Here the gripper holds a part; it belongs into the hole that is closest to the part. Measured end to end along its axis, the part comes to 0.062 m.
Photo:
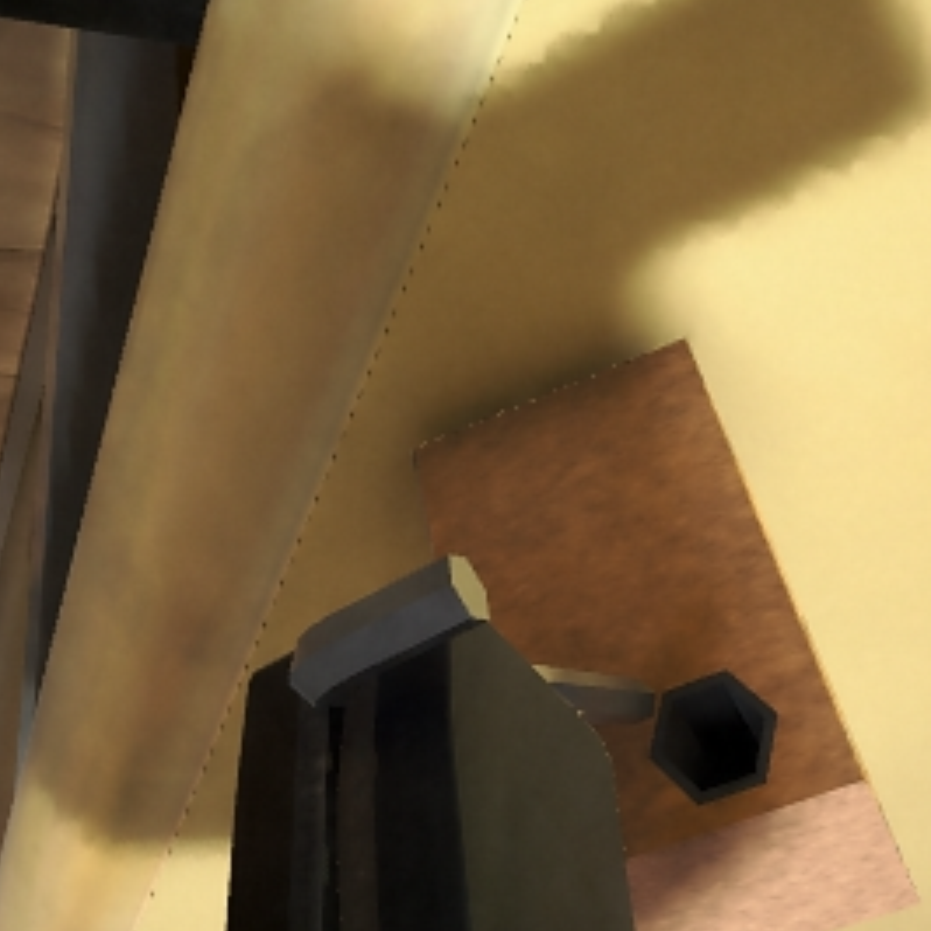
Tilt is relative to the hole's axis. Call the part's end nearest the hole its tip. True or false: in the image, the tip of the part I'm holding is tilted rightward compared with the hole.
True
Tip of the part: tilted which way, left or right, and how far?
5.8° to the right
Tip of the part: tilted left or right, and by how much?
Right by 5.8°
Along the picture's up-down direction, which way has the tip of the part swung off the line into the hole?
Upward
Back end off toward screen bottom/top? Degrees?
Toward screen bottom, 22.1°
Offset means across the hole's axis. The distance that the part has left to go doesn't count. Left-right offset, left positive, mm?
6.5 mm
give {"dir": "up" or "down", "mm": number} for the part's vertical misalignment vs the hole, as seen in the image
{"dir": "up", "mm": 4.0}
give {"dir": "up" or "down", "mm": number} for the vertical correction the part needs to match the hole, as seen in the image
{"dir": "down", "mm": 4.0}
